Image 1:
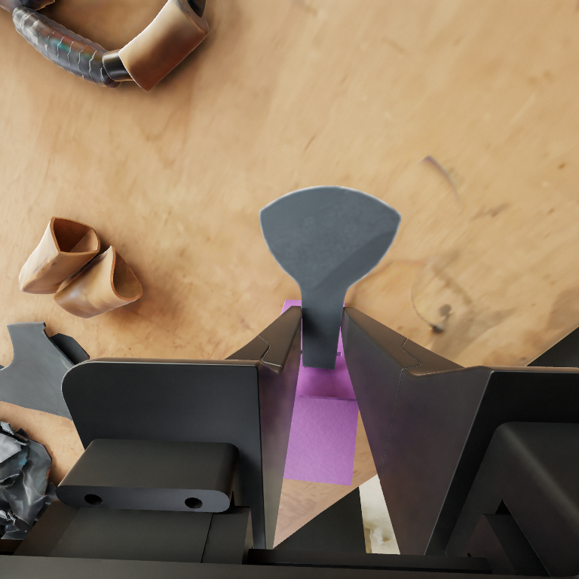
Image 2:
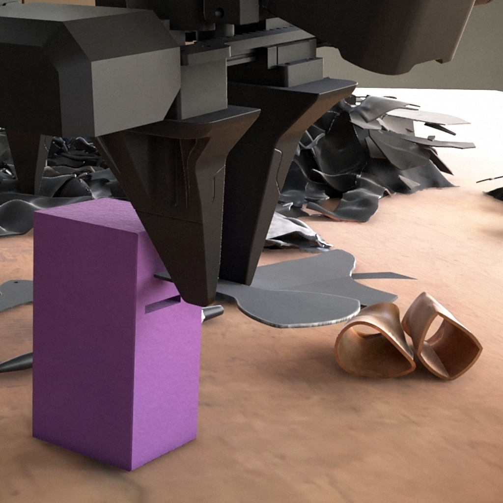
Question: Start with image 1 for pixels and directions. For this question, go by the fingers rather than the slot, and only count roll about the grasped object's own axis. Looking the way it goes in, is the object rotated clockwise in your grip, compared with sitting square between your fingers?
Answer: Yes
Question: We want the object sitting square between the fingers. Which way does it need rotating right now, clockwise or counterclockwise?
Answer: It needs rotating counterclockwise, by 8°.
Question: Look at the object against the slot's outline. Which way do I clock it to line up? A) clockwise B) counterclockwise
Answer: B
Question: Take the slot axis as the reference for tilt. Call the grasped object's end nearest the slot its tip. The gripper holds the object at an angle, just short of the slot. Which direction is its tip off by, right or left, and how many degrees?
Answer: Left, 2 degrees
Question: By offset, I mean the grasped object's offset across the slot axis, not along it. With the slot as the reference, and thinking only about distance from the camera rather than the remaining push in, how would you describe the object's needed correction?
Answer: Further from the camera
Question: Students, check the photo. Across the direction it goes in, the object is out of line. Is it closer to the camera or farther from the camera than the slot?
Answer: Closer
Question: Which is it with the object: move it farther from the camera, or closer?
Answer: Move it farther from the camera, 11.5 mm.
